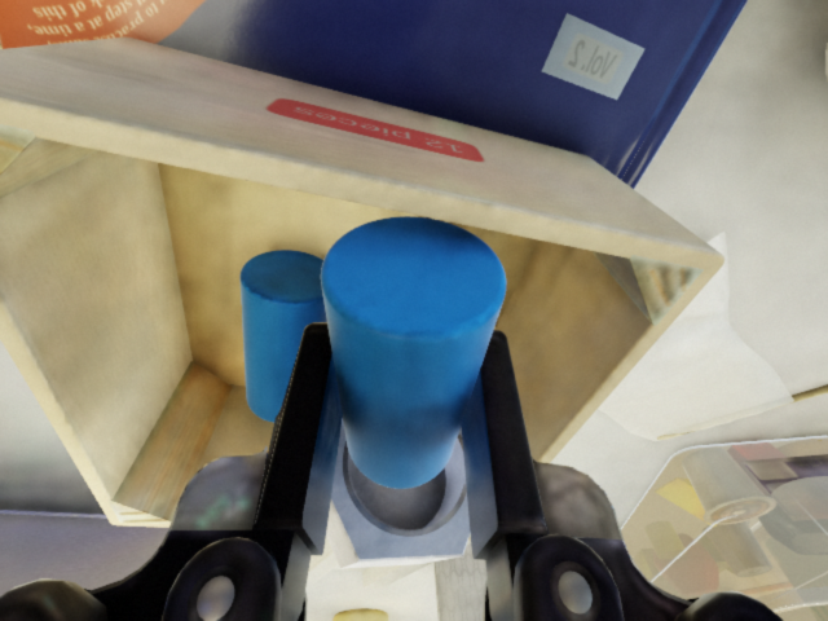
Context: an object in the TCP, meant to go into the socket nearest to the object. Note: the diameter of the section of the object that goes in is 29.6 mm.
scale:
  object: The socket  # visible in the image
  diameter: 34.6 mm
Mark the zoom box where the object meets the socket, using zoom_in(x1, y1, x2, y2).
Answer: zoom_in(250, 151, 720, 621)
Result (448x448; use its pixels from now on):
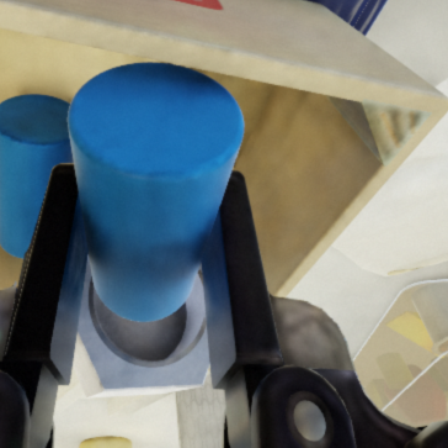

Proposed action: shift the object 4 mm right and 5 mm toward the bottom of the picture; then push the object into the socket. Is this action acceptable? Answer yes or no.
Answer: No. Tilt the object's tail end 10.9 degrees right and 6.9 degrees toward the bottom of the picture, pivoting on its leading end. Then make that move, and push it straight in.
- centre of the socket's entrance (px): (151, 294)
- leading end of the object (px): (143, 269)
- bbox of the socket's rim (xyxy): [93, 240, 204, 361]
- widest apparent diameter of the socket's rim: 122 px
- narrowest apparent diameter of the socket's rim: 110 px
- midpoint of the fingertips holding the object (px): (147, 187)
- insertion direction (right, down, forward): [-0.25, 0.58, 0.78]
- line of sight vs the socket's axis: 20.0 degrees
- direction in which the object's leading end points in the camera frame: [-0.06, 0.69, 0.72]
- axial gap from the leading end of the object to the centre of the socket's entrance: 8 mm
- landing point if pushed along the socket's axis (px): (138, 277)
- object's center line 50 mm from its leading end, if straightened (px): (206, 180)
